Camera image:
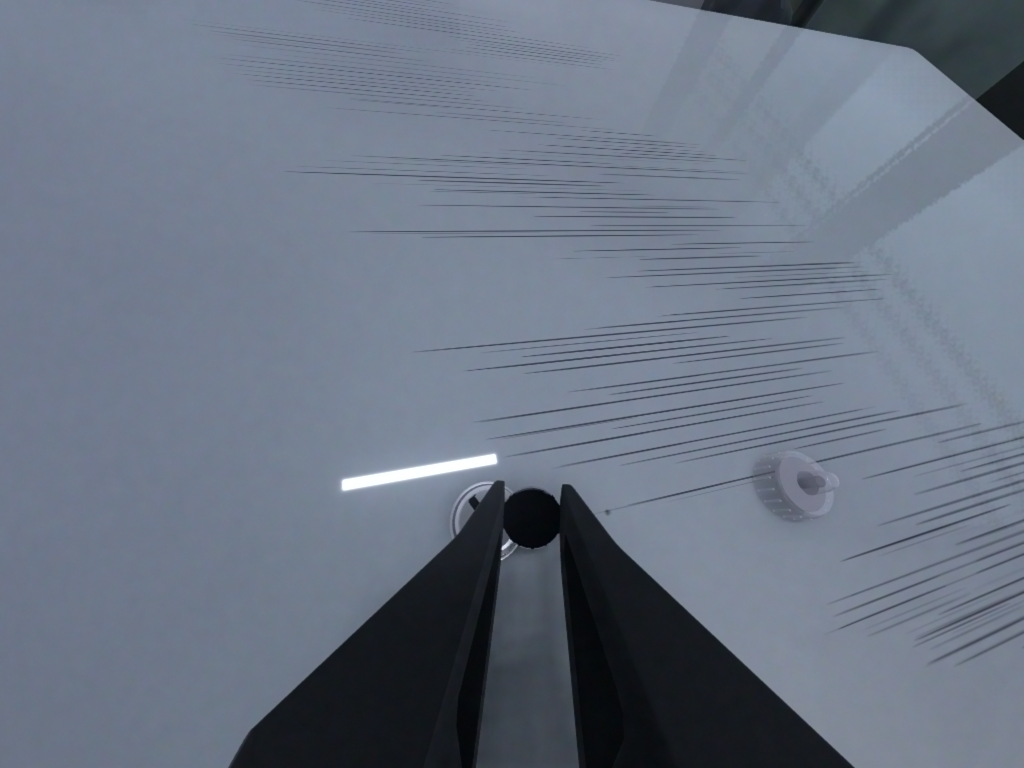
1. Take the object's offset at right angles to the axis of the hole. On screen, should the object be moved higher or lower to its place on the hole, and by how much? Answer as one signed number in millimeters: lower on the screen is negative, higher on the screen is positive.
-1.7 mm
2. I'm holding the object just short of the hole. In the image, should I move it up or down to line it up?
down
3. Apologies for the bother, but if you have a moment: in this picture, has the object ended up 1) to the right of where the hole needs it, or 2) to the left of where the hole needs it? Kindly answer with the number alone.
1
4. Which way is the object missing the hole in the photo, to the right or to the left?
It's missing it to the right.
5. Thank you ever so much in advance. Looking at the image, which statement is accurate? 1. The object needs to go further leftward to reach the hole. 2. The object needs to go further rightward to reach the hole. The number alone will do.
1
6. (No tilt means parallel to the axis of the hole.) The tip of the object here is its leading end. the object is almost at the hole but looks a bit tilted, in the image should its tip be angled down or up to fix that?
its tip should be angled down.
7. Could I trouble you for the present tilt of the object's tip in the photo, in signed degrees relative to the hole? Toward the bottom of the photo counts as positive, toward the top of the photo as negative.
-22°
